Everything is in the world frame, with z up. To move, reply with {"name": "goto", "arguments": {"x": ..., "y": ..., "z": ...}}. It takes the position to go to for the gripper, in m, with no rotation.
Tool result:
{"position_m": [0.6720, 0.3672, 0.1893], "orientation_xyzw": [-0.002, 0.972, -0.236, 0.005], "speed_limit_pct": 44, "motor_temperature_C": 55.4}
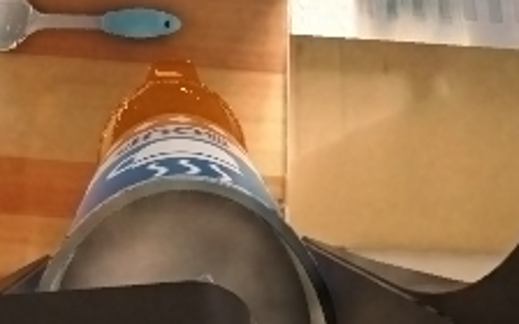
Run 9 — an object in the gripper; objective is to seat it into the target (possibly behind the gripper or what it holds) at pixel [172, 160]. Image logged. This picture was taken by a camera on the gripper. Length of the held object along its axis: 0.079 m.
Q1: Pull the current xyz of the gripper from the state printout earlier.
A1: [0.6720, 0.3672, 0.1893]
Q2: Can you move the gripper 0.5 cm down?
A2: {"name": "goto", "arguments": {"x": 0.6720, "y": 0.3672, "z": 0.1843}}
